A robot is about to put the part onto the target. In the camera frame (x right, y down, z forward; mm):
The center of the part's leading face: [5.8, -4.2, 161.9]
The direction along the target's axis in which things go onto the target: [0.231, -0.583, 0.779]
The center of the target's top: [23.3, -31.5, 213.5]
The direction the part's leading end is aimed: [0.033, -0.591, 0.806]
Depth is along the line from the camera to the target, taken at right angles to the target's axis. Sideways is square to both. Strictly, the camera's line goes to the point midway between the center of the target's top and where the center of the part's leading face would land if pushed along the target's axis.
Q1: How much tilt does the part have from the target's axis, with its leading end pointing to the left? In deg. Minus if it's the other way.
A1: 11

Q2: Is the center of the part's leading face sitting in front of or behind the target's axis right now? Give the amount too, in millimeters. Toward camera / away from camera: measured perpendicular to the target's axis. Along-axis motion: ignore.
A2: 8.0 mm in front

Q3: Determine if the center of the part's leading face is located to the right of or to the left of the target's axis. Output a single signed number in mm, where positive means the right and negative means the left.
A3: -5.7

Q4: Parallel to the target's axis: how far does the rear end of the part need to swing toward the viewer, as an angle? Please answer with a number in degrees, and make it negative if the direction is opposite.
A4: -3
